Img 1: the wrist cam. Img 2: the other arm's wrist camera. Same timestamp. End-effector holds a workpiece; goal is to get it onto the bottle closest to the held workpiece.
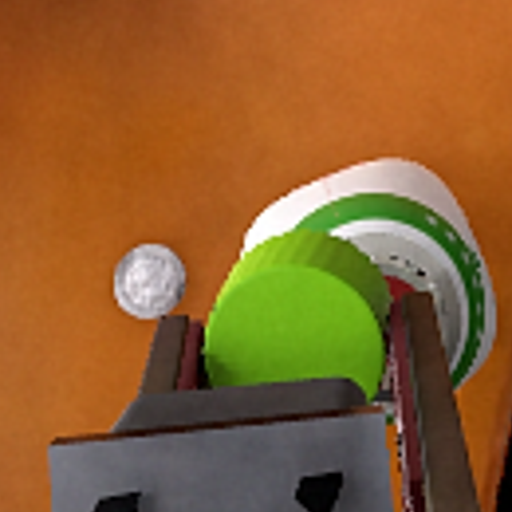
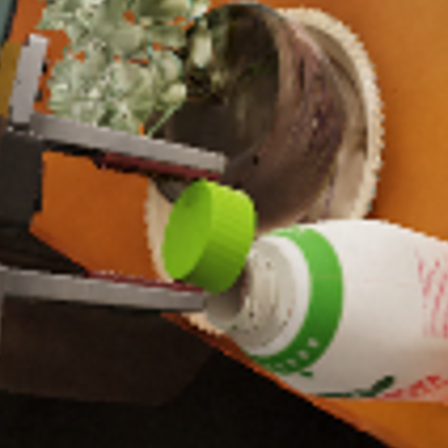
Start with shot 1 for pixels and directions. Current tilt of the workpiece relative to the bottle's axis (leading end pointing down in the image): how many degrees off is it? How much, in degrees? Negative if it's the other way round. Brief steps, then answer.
Leading end at (307, 314)
10 mm back along its center line: (299, 338)
If it were straight, that would be at (305, 323)
The difference has a component of 15.8 px down in the image
At about 6.17 px/mm, that's 15.8 / 6.17 = 2.6 mm
Its rear end leans asin(2.6 / 10) = 15° that way, so its leading end points up in the image
Answer: -15
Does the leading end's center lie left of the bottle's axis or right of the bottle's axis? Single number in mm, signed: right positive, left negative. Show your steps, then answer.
Leading end at (307, 314), bottle at (379, 331)
Gap along the axis ≈ 8.3 mm
Pushed straight on, it lands at (308, 308)
Its miss has a component of 71.7 px left
Scale that way ≈ 5.33 px/mm
Offset = 71.7 / 5.33 = 13.5 mm
Answer: -13.5
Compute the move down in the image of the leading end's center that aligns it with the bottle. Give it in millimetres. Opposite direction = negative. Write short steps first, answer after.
Leading end at (307, 314), bottle at (379, 331)
Gap along the axis ≈ 8.3 mm
Pushed straight on, it lands at (308, 308)
Its miss has a component of 23.7 px up in the image
Scale that way ≈ 5.58 px/mm
Offset = 23.7 / 5.58 = 4.2 mm
Answer: 4.2
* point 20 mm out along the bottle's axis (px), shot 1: (385, 350)
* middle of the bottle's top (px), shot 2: (226, 289)
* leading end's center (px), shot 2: (226, 243)
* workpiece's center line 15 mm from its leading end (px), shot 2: (189, 230)
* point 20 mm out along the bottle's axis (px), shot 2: (185, 282)
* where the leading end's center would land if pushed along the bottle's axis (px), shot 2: (242, 247)
